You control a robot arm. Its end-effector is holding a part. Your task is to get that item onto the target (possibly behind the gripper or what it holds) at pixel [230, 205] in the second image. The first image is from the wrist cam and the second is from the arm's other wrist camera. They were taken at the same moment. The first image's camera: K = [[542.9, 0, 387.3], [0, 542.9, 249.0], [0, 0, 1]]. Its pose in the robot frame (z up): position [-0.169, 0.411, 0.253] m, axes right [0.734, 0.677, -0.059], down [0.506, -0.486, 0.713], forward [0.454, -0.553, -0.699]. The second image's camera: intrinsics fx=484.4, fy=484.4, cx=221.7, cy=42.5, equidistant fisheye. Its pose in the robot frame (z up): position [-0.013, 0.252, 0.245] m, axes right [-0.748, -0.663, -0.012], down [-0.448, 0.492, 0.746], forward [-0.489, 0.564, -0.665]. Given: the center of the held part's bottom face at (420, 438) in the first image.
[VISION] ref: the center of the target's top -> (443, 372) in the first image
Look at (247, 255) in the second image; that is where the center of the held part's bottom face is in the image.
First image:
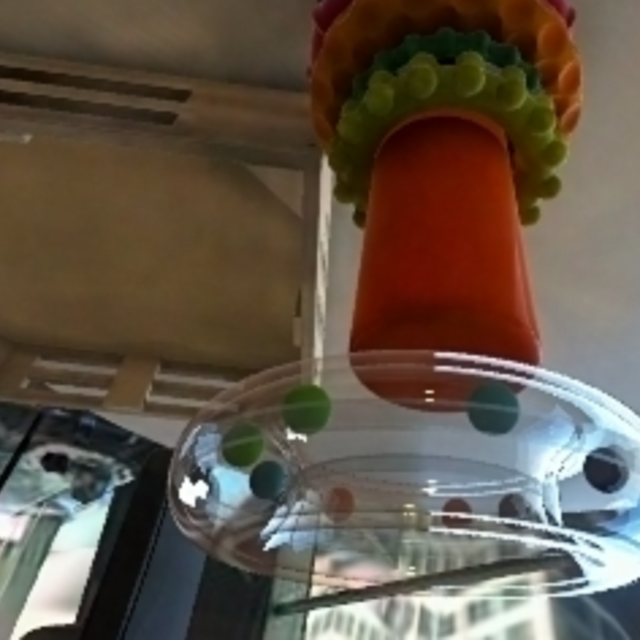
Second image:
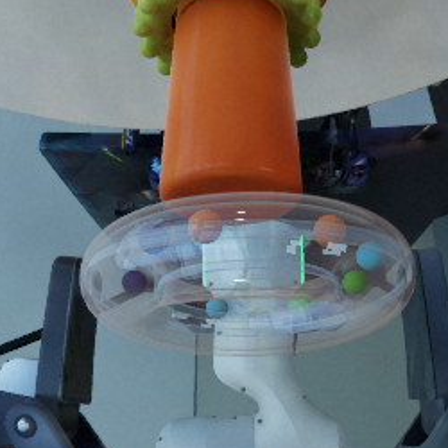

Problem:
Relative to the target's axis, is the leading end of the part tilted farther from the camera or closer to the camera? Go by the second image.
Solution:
Farther
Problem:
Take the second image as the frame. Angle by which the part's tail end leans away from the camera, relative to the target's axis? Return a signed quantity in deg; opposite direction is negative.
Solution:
-6
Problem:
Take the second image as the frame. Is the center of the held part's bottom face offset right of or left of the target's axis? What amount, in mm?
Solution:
Right, 4.6 mm
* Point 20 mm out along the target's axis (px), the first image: (445, 469)
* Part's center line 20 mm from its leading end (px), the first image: (417, 560)
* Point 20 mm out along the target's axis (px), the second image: (230, 274)
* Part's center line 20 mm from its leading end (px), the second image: (248, 327)
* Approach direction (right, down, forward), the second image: [0.01, -0.75, 0.67]
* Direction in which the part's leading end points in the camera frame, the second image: [0.01, -0.67, 0.74]
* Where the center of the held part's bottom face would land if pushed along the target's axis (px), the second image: (247, 205)
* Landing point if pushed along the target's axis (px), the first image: (421, 370)
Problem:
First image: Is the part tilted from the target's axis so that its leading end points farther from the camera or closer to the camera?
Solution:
Closer
